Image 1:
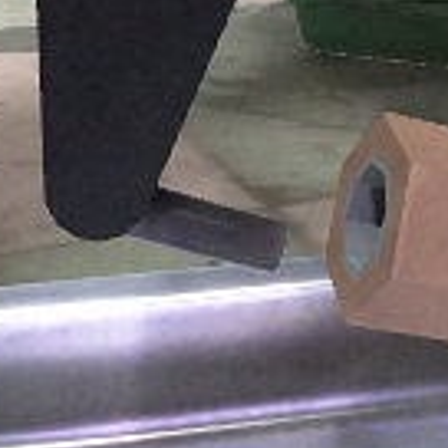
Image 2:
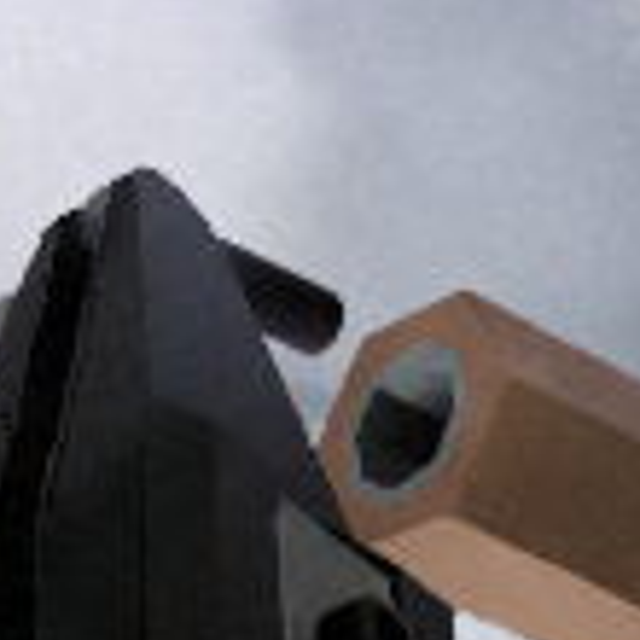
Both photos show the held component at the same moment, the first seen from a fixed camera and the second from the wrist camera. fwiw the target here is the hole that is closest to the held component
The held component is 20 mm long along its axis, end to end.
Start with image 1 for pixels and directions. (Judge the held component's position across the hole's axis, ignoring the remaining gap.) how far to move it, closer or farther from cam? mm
closer, 2 mm

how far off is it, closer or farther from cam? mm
farther, 2 mm

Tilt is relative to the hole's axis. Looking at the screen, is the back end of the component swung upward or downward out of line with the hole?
upward

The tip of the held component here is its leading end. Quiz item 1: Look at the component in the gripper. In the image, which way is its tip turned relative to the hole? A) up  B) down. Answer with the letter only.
B

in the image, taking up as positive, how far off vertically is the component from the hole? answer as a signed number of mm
-4 mm
